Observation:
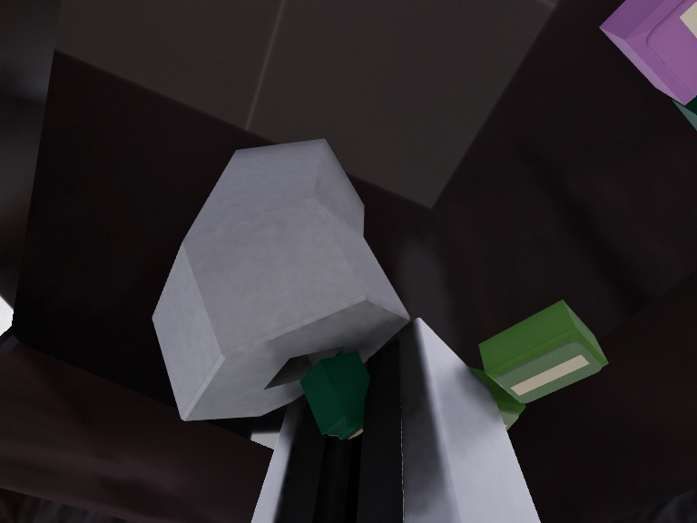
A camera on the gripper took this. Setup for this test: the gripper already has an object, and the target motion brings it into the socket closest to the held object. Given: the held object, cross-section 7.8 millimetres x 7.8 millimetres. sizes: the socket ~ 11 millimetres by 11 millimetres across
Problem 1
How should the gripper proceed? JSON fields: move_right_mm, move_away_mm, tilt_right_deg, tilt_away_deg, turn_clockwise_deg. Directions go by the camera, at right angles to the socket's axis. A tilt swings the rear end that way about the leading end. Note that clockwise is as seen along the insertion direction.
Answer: {"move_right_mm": -3.7, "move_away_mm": -1.4, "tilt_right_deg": 1, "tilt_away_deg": 0, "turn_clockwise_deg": 0}

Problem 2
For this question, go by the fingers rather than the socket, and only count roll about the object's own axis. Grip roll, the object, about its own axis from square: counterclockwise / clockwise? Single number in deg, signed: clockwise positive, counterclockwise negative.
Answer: -21

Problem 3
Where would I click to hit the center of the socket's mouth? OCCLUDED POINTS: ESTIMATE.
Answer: (304, 367)

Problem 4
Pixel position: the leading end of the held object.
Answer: (328, 366)

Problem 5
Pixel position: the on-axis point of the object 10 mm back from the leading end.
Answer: (353, 421)

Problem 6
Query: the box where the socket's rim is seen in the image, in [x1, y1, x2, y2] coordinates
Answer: [263, 345, 345, 389]

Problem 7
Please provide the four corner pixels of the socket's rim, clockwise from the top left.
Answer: (289, 358), (345, 345), (316, 375), (263, 389)

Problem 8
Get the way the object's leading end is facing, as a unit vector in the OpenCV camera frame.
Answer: [-0.42, -0.79, 0.44]

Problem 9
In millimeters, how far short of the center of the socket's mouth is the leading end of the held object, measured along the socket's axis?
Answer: 1 mm

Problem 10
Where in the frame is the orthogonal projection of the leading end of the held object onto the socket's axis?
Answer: (307, 373)

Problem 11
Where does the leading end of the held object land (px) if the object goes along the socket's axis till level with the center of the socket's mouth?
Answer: (325, 360)
